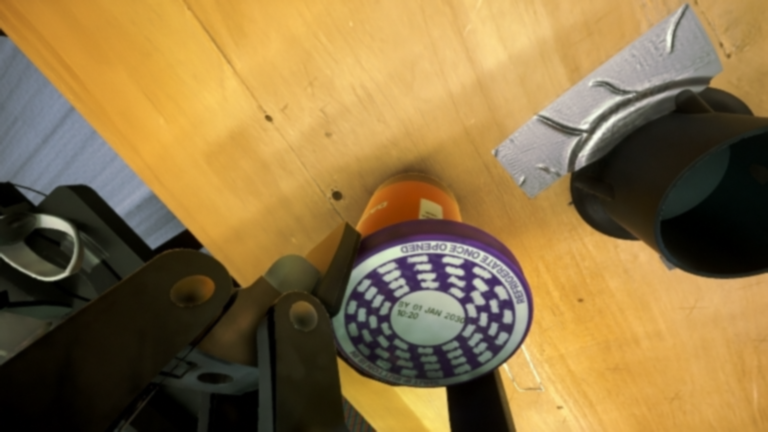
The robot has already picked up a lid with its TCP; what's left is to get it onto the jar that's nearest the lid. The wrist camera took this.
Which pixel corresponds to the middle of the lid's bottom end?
[425, 304]

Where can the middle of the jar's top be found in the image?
[395, 340]

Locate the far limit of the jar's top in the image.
[391, 386]

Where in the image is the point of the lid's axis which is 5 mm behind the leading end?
[426, 314]

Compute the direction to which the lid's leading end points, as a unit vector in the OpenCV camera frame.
[0.04, -0.44, 0.90]

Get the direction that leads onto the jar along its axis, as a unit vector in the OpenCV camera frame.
[0.15, -0.43, 0.89]

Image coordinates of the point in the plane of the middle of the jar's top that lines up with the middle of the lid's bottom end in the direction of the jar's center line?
[426, 287]

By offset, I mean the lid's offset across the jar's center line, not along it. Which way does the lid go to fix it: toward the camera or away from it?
Away from the camera, 30 mm.

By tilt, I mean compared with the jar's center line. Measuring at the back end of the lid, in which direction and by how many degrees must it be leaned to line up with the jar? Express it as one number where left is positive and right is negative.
+7°

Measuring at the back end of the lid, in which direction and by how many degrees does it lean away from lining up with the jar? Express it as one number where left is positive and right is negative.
-7°

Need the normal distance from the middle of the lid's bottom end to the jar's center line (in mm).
32 mm
